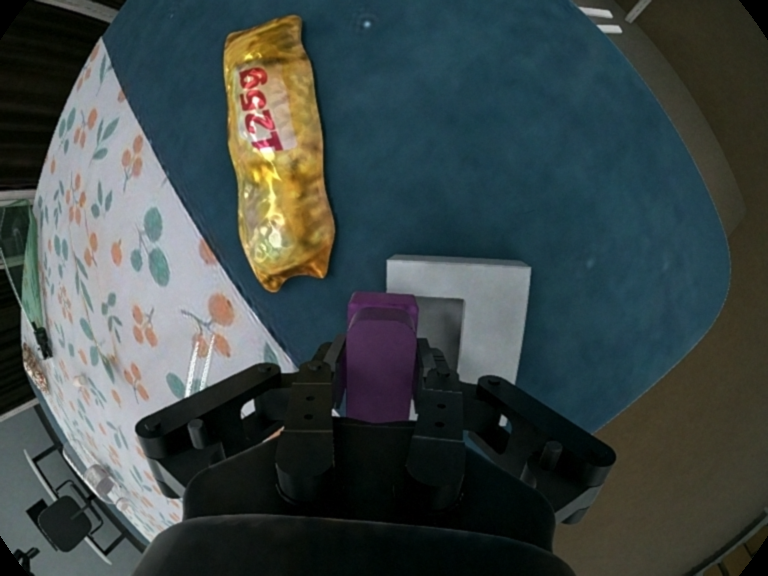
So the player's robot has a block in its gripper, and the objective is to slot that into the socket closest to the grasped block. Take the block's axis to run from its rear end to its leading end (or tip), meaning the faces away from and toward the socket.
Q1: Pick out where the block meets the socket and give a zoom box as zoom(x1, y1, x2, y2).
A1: zoom(240, 160, 520, 440)
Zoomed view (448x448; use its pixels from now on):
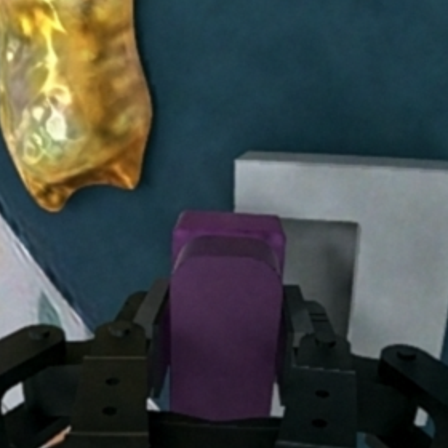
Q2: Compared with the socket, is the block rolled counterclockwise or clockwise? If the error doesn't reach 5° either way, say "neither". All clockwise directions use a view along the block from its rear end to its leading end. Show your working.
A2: Across its leading end, its midline runs from x=178, y=302 to x=273, y=307
Matched to the socket, that would run from x=178, y=303 to x=273, y=305
So it's rolled about 2° clockwise
Final answer: neither
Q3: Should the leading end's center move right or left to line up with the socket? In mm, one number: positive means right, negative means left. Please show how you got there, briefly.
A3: Leading end at x=226, y=305, socket at x=307, y=308
Gap along the axis ≈ 11.8 mm
Pushed straight in, it lands at x=233, y=291
Its miss has a component of 75.6 px left
Scale that way ≈ 2.87 px/mm
Offset = 75.6 / 2.87 = 26.3 mm
Final answer: +26.3
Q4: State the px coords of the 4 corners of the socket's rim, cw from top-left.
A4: x=264, y=216, x=361, y=222, x=344, y=389, x=258, y=381
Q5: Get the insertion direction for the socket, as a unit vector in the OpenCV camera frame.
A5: [0.21, -0.21, 0.96]
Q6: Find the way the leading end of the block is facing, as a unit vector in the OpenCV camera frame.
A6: [0.02, -0.23, 0.97]
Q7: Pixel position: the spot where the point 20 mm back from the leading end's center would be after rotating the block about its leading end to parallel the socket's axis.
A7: x=211, y=331
